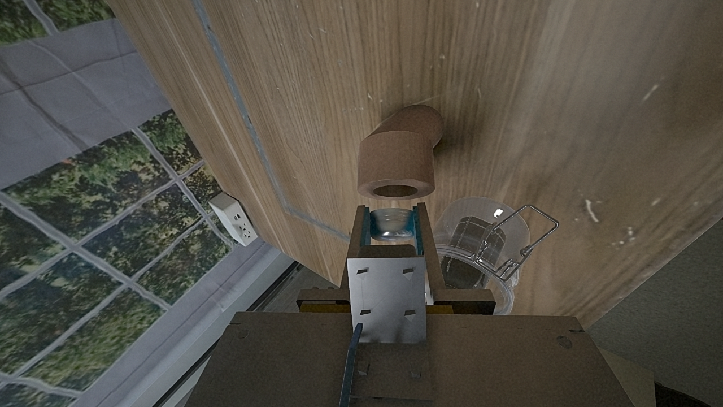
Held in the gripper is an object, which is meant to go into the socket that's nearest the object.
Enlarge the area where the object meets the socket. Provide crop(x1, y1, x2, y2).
crop(360, 160, 460, 260)
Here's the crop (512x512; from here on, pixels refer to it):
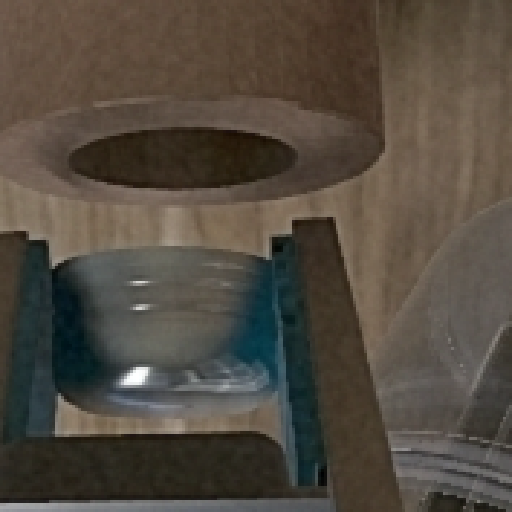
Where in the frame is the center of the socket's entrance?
(181, 161)
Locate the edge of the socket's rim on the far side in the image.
(181, 189)
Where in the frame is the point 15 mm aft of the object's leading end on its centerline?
(165, 373)
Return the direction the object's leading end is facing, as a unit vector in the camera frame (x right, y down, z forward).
[0.01, -0.97, 0.26]
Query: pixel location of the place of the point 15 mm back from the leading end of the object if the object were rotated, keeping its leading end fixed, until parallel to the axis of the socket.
(164, 373)
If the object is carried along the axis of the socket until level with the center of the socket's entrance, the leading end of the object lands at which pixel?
(162, 155)
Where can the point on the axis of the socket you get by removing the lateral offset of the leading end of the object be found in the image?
(183, 277)
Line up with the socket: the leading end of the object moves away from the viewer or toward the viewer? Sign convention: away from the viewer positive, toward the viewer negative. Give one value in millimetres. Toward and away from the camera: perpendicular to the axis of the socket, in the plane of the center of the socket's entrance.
3.6
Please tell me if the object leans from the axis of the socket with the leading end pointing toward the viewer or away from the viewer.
Away
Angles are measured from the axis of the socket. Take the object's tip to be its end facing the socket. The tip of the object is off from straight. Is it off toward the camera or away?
away
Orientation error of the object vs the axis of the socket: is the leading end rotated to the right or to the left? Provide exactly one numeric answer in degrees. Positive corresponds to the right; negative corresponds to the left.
-1
